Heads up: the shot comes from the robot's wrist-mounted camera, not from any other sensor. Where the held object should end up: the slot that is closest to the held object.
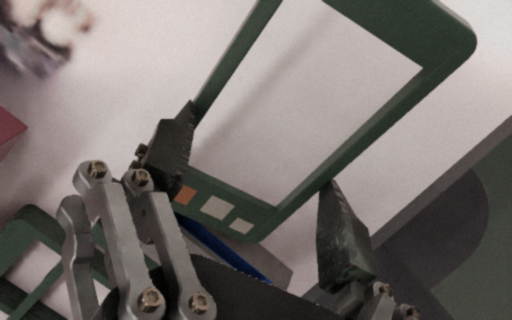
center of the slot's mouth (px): (216, 245)
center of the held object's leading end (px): (198, 218)
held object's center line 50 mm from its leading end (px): (241, 169)
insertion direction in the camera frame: [-0.60, 0.38, 0.71]
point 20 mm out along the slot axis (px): (235, 237)
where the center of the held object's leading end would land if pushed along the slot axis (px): (194, 220)
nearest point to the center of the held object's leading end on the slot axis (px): (221, 243)
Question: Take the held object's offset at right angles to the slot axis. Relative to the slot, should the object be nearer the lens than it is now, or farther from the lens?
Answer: Farther
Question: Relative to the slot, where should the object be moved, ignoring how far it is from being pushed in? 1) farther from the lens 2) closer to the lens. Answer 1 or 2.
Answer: 1
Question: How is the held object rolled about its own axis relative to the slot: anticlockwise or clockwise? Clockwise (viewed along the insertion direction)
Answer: anticlockwise
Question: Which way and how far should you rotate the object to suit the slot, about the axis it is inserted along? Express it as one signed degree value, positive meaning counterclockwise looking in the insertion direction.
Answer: -11.2°
